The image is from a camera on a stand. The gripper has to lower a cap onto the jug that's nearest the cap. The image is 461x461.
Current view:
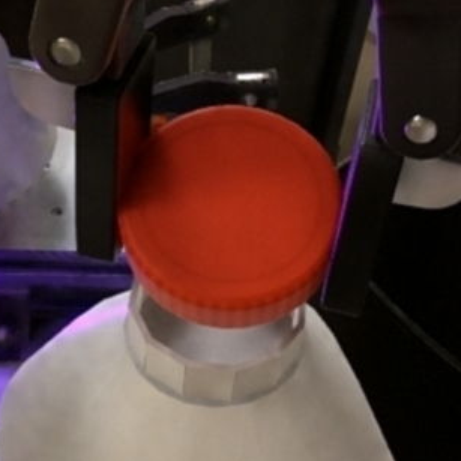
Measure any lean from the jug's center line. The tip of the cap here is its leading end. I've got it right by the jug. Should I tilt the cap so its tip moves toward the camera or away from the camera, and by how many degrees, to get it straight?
Tip toward the camera, 20°
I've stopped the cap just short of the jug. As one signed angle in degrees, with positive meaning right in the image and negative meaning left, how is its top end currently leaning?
-2°
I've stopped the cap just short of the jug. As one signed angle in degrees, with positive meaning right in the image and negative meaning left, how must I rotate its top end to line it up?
2°
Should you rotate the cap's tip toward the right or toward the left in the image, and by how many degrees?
Toward the left, 2°
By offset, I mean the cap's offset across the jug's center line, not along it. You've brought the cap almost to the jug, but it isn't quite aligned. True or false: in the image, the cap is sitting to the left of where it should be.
False
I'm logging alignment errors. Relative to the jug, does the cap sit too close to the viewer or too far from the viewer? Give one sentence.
It sits too far from the viewer.
